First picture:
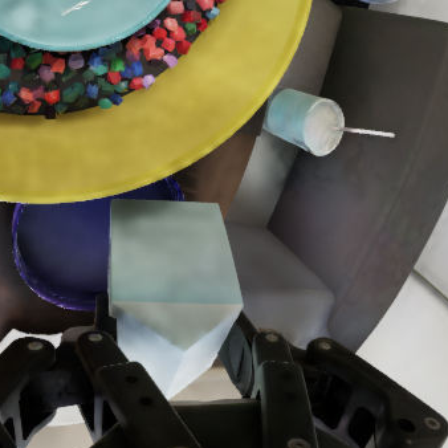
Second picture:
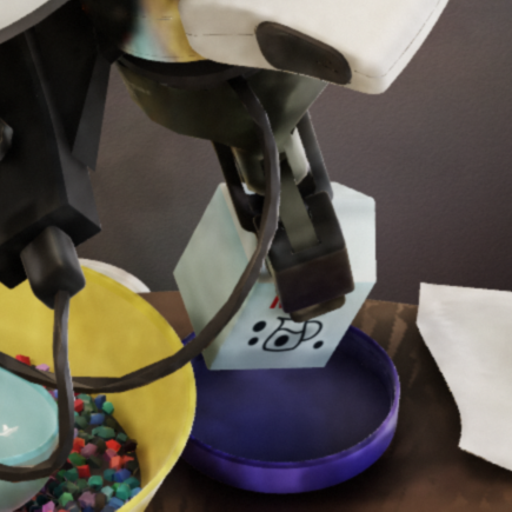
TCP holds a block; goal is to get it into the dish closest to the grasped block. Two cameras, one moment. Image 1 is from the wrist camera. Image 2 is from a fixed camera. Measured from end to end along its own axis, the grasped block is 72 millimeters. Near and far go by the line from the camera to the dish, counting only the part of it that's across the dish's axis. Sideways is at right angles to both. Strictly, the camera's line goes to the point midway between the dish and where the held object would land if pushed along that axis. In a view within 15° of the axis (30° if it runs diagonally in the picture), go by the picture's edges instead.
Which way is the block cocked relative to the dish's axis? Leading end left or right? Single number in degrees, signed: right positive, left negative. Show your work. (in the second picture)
Leading end at (247, 320)
20 mm back along its center line: (265, 289)
If it were straight, that would be at (247, 280)
The difference has a component of 18.1 px right
At about 2.61 px/mm, that's 18.1 / 2.61 = 6.9 mm
Its rear end leans asin(6.9 / 20) = 20° that way, so its leading end points left
So: -20
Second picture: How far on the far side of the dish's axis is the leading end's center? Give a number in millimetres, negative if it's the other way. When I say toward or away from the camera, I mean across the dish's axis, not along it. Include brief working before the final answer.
The second picture: leading end at (247, 320), dish at (279, 383)
The first picture: leading end at (159, 239), dish at (103, 239)
Let g be the gap along the axis, d the offset away from the second picture's camera, and s the offset to the right in the second picture
s ≈ -12.2 mm
In the second picture it looks 24.5 mm out along the axis: 0.75 g + 0.66 d = 24.5
In the first picture it looks 23.7 mm across the axis (right is positive): 0.75 d - 0.66 s = 23.7
Solving: g = 14.3 mm, d = 20.9 mm
So: 20.9
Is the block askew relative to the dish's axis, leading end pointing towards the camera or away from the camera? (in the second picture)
away
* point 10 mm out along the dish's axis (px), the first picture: (108, 249)
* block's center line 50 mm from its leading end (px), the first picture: (164, 330)
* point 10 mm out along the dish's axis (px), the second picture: (279, 364)
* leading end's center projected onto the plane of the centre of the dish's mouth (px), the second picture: (248, 348)
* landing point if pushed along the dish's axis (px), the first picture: (149, 225)
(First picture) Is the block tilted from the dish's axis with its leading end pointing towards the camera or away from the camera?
towards
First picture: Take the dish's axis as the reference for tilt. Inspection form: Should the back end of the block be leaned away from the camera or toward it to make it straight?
The back end should be leaned 7° toward the camera.
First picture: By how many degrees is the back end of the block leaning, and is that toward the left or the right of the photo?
21°, toward the left.
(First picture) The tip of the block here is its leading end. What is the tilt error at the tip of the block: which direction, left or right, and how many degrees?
Right, 21°
